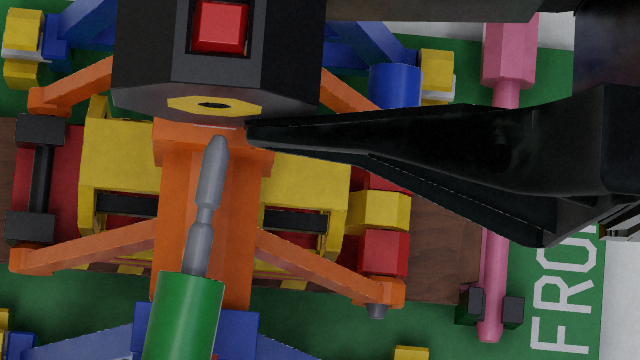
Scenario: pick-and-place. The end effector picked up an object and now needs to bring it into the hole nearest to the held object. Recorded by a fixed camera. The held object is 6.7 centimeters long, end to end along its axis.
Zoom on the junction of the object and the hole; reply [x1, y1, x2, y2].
[110, 30, 340, 260]
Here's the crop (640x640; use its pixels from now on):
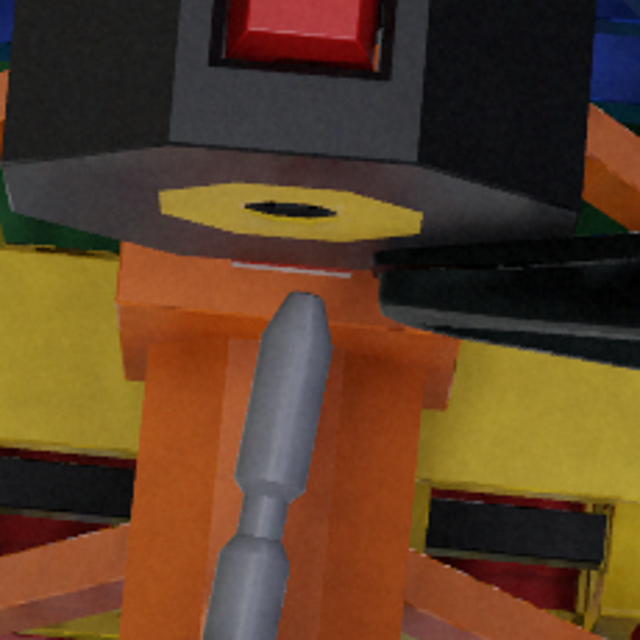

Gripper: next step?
Tilt the object's back end 6.7 degrees right, pivoting on its leading end. Move the object 2 mm left and 7 mm farther from the camera. Then push it straight in.
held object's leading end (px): [306, 294]
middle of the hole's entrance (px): [291, 211]
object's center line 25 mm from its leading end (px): [248, 589]
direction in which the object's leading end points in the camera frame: [0.18, -0.97, 0.14]
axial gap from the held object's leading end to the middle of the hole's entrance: 8 mm
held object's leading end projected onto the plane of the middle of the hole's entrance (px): [313, 196]
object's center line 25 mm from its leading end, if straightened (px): [284, 593]
